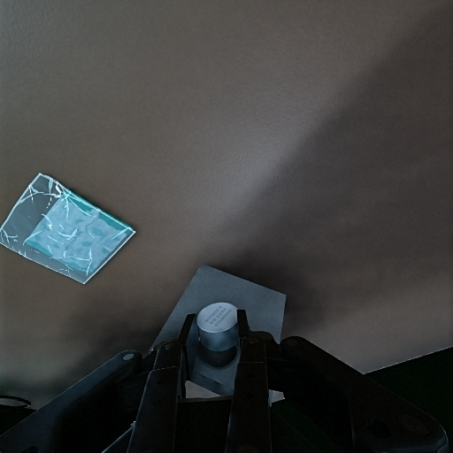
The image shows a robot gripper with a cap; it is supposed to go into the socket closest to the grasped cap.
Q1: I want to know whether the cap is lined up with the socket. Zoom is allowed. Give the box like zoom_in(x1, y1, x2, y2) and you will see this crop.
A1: zoom_in(160, 290, 260, 390)
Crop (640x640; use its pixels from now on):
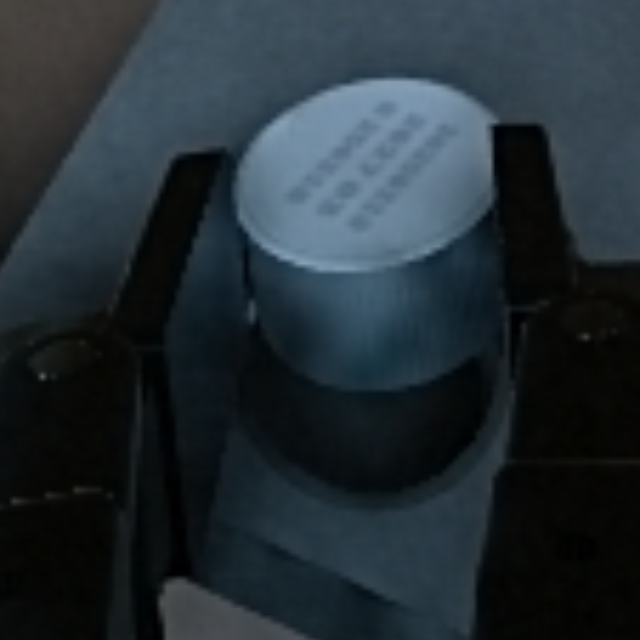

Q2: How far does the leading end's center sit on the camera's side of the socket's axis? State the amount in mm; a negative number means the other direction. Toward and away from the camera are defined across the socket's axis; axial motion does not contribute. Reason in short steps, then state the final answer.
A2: Leading end at [389, 278], socket at [370, 348]
Gap along the axis ≈ 17.6 mm
Pushed straight in, it lands at [369, 348]
Its miss has a component of 1.1 px toward the camera
Scale that way ≈ 8.63 px/mm
Offset = 1.1 / 8.63 = 0.1 mm
Answer: 0.1

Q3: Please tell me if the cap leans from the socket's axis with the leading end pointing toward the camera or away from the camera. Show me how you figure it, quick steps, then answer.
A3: Leading end at [389, 278]
10 mm back along its center line: [377, 204]
If it were straight, that would be at [402, 233]
The difference has a component of 24.4 px away from the camera
At about 8.82 px/mm, that's 24.4 / 8.82 = 2.8 mm
Its tail end leans asin(2.8 / 10) = 16° that way, so its leading end points toward the camera
Answer: toward

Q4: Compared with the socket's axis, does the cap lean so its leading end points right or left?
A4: right

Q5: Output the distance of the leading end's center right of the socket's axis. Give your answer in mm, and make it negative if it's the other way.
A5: -0.2

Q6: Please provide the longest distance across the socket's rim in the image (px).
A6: 271 px

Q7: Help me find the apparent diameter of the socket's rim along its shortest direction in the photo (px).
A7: 254 px

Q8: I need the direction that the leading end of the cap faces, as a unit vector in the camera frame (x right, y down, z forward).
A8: [0.12, 0.95, 0.29]

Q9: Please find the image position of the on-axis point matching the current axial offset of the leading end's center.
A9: [391, 277]
